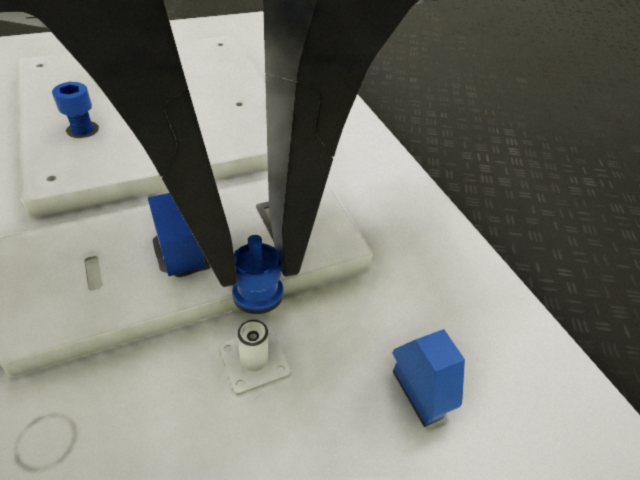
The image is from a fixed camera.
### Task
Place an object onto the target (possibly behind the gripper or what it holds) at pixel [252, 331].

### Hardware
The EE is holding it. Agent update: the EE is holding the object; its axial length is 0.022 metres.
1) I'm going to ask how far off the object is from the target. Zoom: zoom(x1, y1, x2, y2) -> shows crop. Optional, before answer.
zoom(160, 180, 340, 360)
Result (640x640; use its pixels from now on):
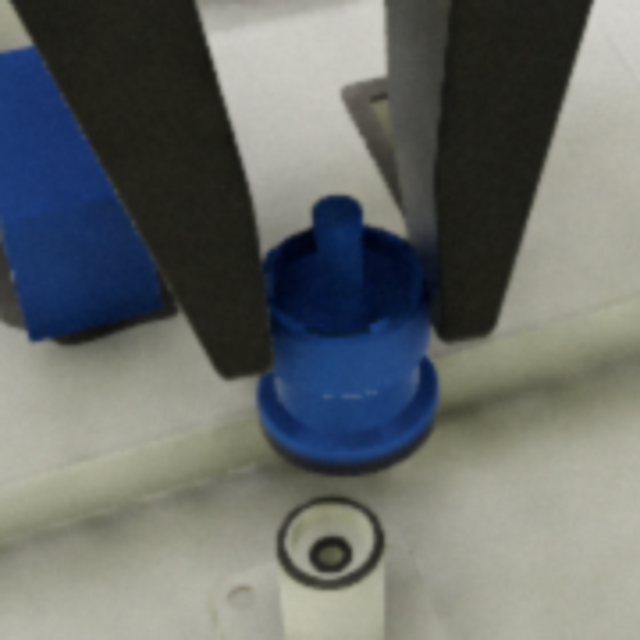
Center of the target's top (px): (329, 539)
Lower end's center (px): (349, 411)
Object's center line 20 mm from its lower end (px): (338, 229)
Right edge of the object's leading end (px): (439, 405)
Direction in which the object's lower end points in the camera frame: [-0.04, 0.75, 0.66]
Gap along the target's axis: 1.6 mm
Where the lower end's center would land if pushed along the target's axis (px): (349, 423)

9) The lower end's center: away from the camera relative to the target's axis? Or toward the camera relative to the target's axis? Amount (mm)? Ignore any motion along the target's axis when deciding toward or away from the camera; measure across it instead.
Away, 11.0 mm

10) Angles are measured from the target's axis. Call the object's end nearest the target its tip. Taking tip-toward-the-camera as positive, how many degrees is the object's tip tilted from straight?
6 degrees

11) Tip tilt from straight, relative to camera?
6° toward the camera.
